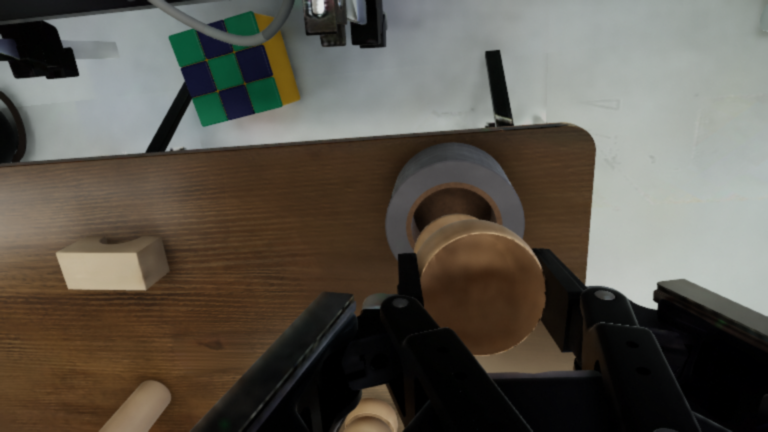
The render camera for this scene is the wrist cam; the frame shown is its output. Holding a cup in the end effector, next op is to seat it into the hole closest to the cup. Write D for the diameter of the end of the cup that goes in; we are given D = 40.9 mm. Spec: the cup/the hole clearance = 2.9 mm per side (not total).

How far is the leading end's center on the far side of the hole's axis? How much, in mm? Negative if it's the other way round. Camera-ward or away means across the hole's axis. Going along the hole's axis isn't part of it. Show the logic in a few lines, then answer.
Leading end at (455, 255), hole at (453, 228)
Gap along the axis ≈ 34.3 mm
Pushed straight in, it lands at (453, 228)
Its miss has a component of 0.2 px away from the camera
Scale that way ≈ 1.67 px/mm
Offset = 0.2 / 1.67 = 0.1 mm
Final answer: 0.1
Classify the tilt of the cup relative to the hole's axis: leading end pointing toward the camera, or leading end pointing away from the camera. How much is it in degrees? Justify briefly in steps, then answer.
Leading end at (455, 255)
50 mm back along its center line: (477, 288)
If it were straight, that would be at (462, 314)
The difference has a component of 23.0 px toward the camera
At about 2.36 px/mm, that's 23.0 / 2.36 = 9.7 mm
Its back end leans asin(9.7 / 50) = 11° that way, so its leading end points away from the camera
Final answer: Away, 11°
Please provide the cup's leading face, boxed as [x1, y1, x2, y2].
[413, 213, 498, 296]
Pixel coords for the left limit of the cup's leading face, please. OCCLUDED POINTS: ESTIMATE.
(413, 260)
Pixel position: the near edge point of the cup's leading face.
(450, 213)
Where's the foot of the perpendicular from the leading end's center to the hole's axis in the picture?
(456, 255)
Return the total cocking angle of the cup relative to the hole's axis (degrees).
13°
